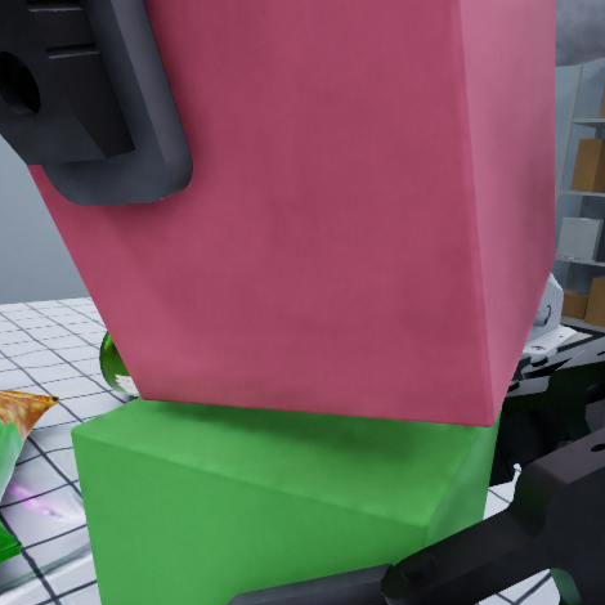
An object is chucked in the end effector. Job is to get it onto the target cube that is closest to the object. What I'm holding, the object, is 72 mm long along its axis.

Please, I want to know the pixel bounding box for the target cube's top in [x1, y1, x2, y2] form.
[64, 338, 507, 524]
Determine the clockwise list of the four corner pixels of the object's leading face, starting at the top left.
(140, 402), (309, 269), (559, 259), (493, 433)
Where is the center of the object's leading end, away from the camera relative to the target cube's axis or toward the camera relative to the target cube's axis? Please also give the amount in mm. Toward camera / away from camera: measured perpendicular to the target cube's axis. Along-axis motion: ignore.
Away, 4.9 mm
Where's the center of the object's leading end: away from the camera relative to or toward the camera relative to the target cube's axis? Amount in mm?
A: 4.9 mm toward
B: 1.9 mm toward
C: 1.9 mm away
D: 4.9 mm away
D
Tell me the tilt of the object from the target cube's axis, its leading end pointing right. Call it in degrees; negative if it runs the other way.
15
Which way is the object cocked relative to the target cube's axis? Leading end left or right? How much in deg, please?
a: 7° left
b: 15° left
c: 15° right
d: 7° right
c
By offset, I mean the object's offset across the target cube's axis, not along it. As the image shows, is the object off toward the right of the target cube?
Yes
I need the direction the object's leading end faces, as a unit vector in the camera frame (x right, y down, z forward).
[0.18, 0.82, 0.54]
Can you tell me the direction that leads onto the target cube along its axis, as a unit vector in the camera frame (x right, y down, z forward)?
[-0.07, 0.92, 0.39]
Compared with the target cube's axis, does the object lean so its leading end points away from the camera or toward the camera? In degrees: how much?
Away, 10°
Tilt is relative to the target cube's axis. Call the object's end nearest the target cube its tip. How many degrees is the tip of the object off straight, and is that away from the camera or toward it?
10°, away from the camera
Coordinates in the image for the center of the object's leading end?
(370, 324)
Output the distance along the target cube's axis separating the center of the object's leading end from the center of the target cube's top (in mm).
16.4 mm
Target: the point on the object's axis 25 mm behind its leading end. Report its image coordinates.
(345, 207)
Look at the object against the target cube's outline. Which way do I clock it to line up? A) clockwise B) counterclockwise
B
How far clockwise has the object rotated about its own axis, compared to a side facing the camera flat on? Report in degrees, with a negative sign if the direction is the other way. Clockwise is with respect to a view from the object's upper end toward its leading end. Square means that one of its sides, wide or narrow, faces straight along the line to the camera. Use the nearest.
29
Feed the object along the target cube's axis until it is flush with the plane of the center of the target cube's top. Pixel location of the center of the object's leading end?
(366, 393)
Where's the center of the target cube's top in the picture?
(324, 399)
